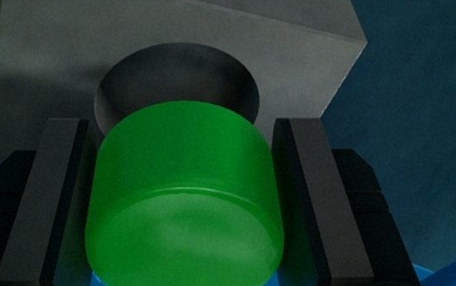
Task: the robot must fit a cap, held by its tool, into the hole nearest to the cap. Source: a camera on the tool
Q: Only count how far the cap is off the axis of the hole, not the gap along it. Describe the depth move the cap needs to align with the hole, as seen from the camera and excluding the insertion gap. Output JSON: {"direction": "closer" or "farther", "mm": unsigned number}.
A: {"direction": "farther", "mm": 2}

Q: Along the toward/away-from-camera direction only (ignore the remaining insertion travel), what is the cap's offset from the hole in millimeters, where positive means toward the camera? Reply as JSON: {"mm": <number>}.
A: {"mm": 2}

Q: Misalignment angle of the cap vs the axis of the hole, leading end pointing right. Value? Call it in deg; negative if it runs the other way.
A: 3.2

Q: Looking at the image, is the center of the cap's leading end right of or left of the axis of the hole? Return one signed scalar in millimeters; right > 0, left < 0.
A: 0

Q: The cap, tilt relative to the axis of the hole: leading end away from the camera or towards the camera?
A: Away

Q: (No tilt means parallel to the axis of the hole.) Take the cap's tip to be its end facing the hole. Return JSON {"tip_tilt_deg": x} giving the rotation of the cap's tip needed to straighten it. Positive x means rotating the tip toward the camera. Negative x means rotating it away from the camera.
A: {"tip_tilt_deg": 6.7}
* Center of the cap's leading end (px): (184, 172)
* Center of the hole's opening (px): (177, 109)
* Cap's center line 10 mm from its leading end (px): (184, 214)
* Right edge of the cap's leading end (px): (273, 169)
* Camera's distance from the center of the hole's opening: 12.5 cm
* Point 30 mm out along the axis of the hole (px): (186, 234)
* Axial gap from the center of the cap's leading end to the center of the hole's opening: 18 mm
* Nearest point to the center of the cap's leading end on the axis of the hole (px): (182, 179)
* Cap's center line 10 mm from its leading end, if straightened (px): (188, 218)
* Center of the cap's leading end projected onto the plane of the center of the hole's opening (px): (179, 103)
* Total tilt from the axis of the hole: 7.4°
